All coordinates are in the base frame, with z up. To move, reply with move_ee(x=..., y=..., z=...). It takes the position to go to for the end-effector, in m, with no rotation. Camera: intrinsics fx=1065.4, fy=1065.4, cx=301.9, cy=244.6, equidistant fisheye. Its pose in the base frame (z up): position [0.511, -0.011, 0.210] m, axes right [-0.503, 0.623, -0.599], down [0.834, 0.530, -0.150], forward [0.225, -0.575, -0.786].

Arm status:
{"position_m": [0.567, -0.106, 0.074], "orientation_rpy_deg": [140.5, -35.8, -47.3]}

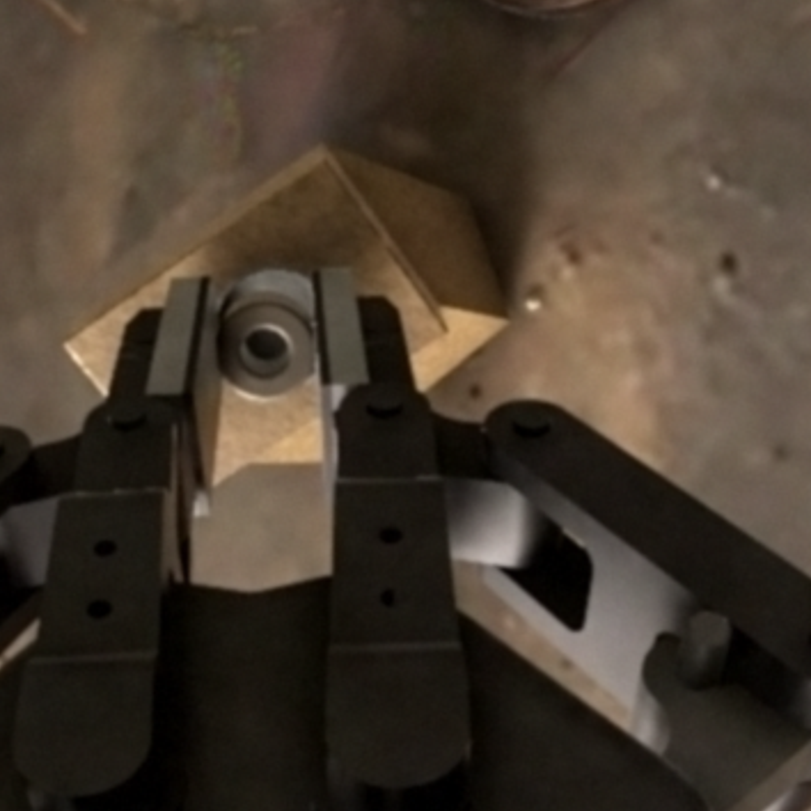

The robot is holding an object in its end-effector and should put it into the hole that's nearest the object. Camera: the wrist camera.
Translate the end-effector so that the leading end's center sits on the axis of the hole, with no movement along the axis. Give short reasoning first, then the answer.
Now at [0.567, -0.106, 0.074]
Move by [-0.001, 0.001, -0.001]
x: 0.567 - 0.001 = 0.566
y: -0.106 + 0.001 = -0.105
z: 0.074 - 0.001 = 0.073
Answer: move_ee(x=0.566, y=-0.105, z=0.073)

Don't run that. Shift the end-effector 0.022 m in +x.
move_ee(x=0.589, y=-0.106, z=0.074)
